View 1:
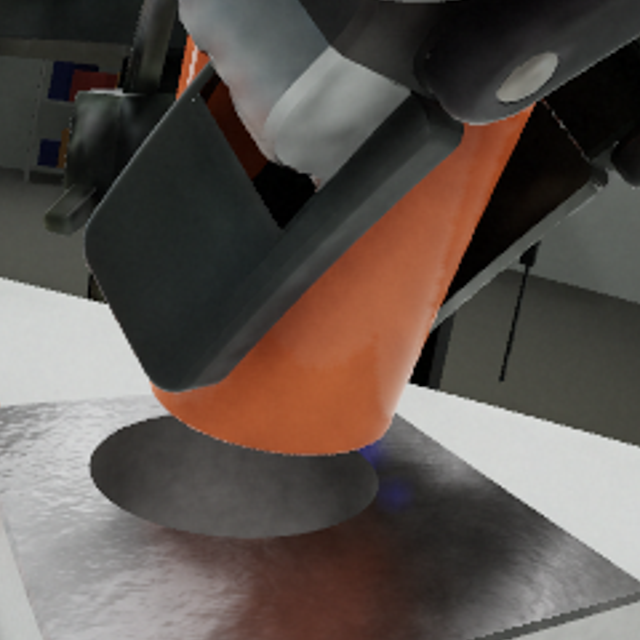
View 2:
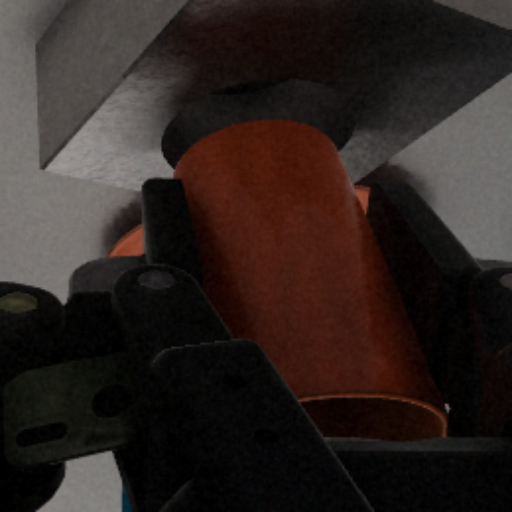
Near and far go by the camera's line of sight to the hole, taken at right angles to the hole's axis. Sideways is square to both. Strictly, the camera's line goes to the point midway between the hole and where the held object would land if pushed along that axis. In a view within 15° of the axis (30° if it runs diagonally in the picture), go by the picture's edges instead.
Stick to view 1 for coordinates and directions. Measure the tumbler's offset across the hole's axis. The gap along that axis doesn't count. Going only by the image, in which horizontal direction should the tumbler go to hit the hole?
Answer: Leftward

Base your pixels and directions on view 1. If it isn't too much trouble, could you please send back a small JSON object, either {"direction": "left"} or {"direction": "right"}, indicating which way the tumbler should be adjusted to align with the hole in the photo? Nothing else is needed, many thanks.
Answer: {"direction": "left"}

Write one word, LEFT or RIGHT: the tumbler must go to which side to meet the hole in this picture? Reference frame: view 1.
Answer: LEFT

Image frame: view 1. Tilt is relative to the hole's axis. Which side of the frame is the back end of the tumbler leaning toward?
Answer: Right

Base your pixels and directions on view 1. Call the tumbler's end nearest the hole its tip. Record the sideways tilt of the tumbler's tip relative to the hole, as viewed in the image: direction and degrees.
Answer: Left, 5°

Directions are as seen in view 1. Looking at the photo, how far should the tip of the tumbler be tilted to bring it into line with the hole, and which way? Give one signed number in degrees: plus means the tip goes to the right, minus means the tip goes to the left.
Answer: 5°

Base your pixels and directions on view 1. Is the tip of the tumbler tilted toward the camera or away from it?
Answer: away
